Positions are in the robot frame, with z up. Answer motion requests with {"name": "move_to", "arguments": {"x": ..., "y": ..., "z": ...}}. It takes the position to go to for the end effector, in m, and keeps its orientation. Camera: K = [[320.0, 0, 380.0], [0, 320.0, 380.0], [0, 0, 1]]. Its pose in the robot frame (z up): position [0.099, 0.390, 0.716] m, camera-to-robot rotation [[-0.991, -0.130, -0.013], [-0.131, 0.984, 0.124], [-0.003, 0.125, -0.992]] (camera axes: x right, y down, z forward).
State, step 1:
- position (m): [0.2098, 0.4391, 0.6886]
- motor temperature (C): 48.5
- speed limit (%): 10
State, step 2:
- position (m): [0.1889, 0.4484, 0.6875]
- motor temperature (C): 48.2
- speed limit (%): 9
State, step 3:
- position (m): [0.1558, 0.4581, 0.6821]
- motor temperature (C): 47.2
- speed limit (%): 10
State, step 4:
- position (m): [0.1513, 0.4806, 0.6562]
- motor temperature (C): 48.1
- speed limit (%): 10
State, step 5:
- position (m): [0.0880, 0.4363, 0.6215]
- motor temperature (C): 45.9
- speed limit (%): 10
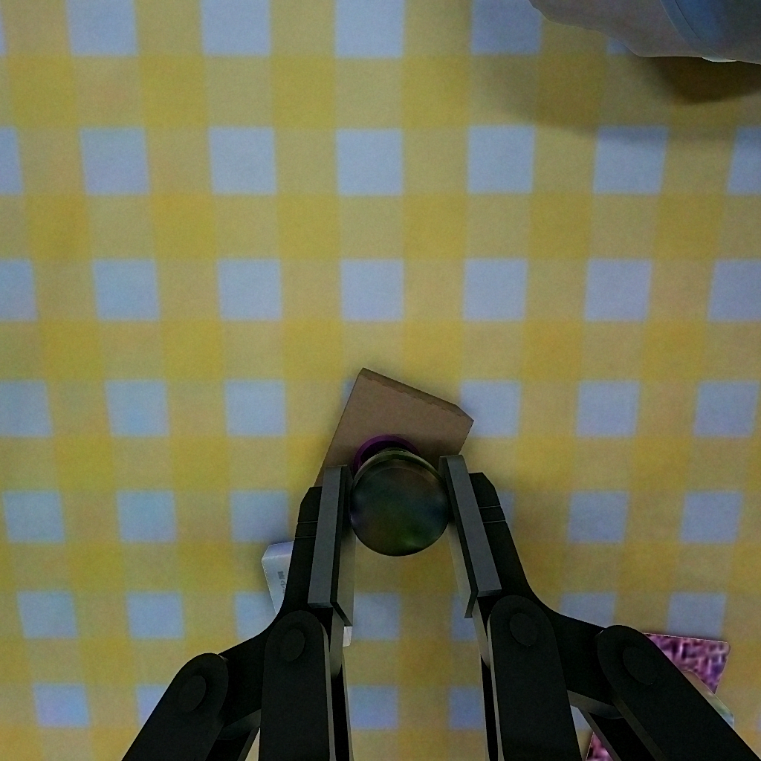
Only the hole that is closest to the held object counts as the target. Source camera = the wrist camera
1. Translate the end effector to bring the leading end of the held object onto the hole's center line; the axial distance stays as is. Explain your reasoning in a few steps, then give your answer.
Now at [0.0880, 0.4363, 0.6215]
Move by [0.0025, -0.0001, 0.0000]
x: 0.0880 + 0.0025 = 0.0905
y: 0.4363 - 0.0001 = 0.4362
z: 0.6215 + 0.0000 = 0.6215
Answer: {"name": "move_to", "arguments": {"x": 0.0905, "y": 0.4362, "z": 0.6215}}
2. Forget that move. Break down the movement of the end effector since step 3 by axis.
[-0.0678, -0.0218, -0.0606]
